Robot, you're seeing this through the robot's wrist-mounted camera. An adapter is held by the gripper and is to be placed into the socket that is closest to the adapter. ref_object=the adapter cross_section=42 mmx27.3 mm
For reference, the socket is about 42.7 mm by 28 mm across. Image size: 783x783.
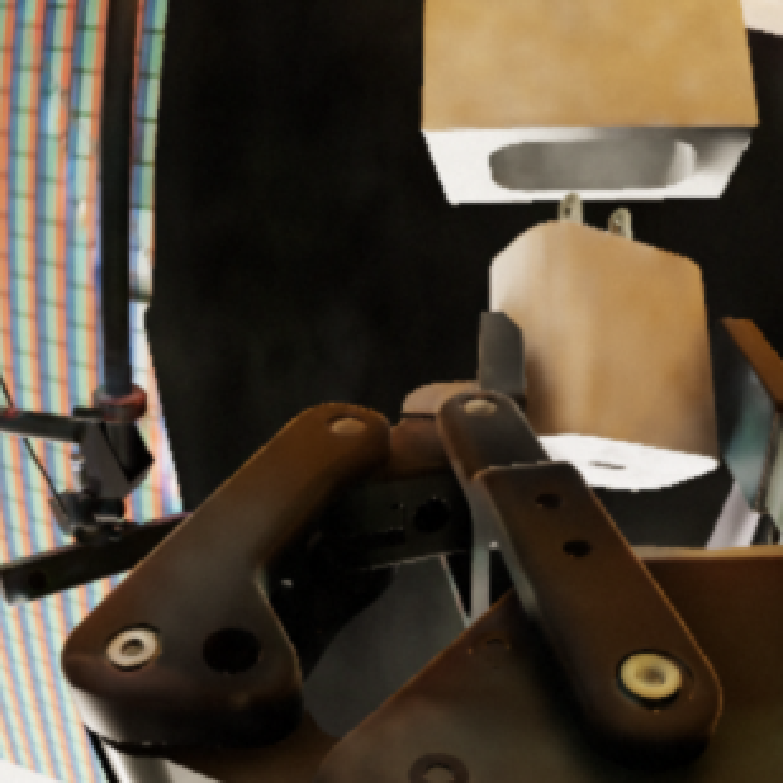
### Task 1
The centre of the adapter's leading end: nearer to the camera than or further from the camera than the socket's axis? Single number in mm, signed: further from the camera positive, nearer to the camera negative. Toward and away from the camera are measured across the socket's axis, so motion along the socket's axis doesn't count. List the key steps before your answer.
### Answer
Leading end at [594, 203], socket at [591, 167]
Gap along the axis ≈ 6.0 mm
Pushed straight in, it lands at [593, 178]
Its miss has a component of 11.1 px further from the camera
Scale that way ≈ 1.72 px/mm
Offset = 11.1 / 1.72 = 6.5 mm
Final answer: 6.5
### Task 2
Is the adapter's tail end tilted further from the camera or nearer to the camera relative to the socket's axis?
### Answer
Nearer
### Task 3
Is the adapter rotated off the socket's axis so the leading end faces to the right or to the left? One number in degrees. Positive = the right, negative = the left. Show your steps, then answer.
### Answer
Leading end at [594, 203]
50 mm back along its center line: [605, 427]
If it were straight, that would be at [602, 438]
The difference has a component of 2.7 px to the right
At about 5.09 px/mm, that's 2.7 / 5.09 = 0.5 mm
Its tail end leans asin(0.5 / 50) = 1° that way, so its leading end points to the left
Final answer: -1
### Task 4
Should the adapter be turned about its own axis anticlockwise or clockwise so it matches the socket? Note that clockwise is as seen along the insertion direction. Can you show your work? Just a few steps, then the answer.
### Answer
Across its leading end, its midline runs from [566, 194] to [621, 213]
Matched to the socket, that would run from [561, 204] to [627, 203]
So it's rolled about 33° clockwise
Final answer: Anticlockwise
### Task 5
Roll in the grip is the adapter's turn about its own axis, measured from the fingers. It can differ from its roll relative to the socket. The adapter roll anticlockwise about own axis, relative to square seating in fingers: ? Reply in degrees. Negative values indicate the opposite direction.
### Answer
-26
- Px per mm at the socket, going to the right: 4.8
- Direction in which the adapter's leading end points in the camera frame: [0.01, -0.93, 0.38]
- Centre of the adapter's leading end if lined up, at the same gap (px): [593, 193]
